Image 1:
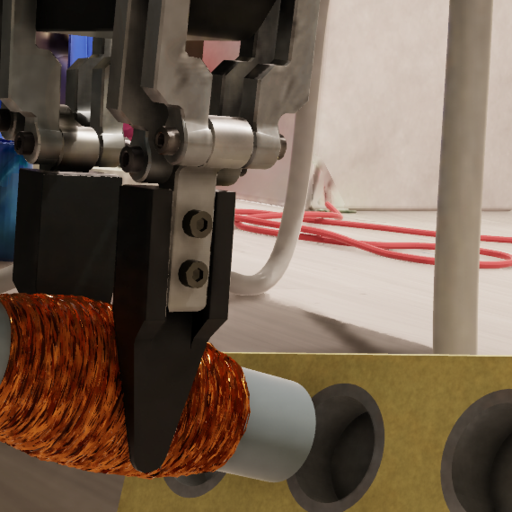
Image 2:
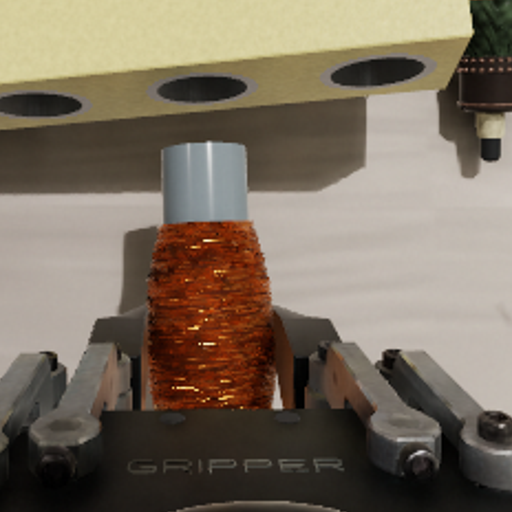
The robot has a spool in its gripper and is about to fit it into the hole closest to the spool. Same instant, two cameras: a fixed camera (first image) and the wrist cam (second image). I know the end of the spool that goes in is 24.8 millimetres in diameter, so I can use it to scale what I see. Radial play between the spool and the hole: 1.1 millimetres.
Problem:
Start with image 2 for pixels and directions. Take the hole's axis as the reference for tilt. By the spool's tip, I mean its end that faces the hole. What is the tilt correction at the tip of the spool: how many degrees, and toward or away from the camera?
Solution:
4° away from the camera

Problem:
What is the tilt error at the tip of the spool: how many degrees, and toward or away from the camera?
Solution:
4° toward the camera

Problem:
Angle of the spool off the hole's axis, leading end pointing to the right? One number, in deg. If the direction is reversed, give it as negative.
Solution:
1

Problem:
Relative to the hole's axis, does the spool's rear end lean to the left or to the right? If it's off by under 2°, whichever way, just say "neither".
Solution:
neither
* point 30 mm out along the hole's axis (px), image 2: x=207, y=188
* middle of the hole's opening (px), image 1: x=333, y=448
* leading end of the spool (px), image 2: x=203, y=149
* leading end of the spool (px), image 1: x=279, y=430
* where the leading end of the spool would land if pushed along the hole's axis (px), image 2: x=200, y=90
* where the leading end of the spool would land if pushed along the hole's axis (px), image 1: x=331, y=448
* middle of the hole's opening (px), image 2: x=202, y=89
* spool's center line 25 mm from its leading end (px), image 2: x=206, y=234
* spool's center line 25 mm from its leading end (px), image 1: x=200, y=411

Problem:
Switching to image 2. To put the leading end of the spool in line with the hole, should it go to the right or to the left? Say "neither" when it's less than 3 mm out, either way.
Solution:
neither
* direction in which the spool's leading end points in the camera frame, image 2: [-0.04, -0.98, 0.18]
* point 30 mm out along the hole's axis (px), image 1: x=245, y=419

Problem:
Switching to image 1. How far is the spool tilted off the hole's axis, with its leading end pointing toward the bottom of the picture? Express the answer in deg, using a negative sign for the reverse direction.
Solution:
-4

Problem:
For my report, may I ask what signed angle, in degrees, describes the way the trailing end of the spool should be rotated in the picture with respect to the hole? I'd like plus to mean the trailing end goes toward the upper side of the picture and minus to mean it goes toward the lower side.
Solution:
+4°

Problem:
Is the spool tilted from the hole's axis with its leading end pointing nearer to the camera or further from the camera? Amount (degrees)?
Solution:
1° nearer
